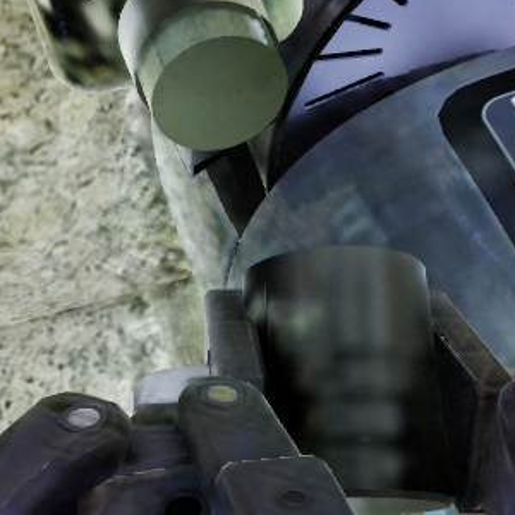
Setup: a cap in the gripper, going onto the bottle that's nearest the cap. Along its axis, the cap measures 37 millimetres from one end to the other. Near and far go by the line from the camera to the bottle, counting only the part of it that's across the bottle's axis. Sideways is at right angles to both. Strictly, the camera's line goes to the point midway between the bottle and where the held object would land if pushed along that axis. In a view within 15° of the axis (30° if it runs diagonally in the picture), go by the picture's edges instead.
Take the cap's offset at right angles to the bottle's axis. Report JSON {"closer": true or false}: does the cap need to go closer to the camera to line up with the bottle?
{"closer": true}

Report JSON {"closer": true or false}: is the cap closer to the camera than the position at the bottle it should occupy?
{"closer": false}

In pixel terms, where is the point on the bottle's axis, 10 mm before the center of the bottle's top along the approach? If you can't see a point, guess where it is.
[232, 127]

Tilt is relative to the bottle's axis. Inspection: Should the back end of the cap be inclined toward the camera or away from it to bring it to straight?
The back end should be inclined 19° toward the camera.

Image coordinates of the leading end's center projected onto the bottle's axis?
[279, 238]

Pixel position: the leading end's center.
[331, 277]

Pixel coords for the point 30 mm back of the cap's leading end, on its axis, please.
[347, 458]

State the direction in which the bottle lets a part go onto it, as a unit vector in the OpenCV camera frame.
[-0.16, -0.64, 0.75]

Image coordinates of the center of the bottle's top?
[219, 96]

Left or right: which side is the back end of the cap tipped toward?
Left

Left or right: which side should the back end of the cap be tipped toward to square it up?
Right

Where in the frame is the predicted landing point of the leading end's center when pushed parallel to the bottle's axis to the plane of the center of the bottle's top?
[266, 135]

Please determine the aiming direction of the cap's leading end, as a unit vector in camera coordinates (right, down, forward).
[0.02, -0.90, 0.43]

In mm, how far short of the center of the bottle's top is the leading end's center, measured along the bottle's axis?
40 mm
